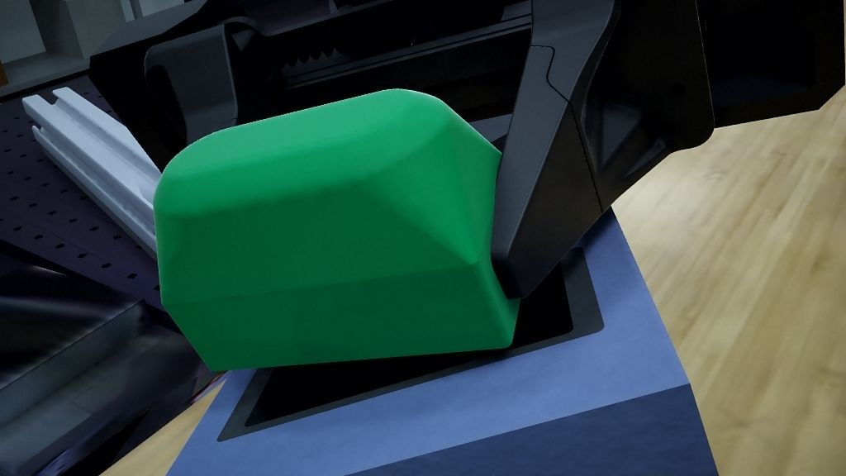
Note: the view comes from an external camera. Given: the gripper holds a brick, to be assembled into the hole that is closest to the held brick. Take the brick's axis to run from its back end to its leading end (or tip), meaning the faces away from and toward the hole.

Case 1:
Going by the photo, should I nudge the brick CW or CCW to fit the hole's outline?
Nudge it 14° CCW.

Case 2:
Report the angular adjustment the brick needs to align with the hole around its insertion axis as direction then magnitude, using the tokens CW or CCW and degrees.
CCW 14

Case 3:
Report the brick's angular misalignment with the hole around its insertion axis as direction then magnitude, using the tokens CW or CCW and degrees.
CW 14

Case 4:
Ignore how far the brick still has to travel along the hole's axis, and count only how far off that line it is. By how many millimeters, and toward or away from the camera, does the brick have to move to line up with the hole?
3.3 mm toward the camera.

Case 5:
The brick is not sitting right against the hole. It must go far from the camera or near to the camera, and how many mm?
Near to the camera, by 3.3 mm.

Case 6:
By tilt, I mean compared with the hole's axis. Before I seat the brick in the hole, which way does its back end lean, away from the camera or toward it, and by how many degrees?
Toward the camera, by 14 degrees.

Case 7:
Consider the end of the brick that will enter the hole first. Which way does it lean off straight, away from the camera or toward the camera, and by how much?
Away from the camera, 14°

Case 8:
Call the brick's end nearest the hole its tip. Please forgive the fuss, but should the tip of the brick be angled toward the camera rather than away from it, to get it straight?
Yes

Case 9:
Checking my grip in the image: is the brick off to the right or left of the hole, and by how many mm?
Left, 4.3 mm
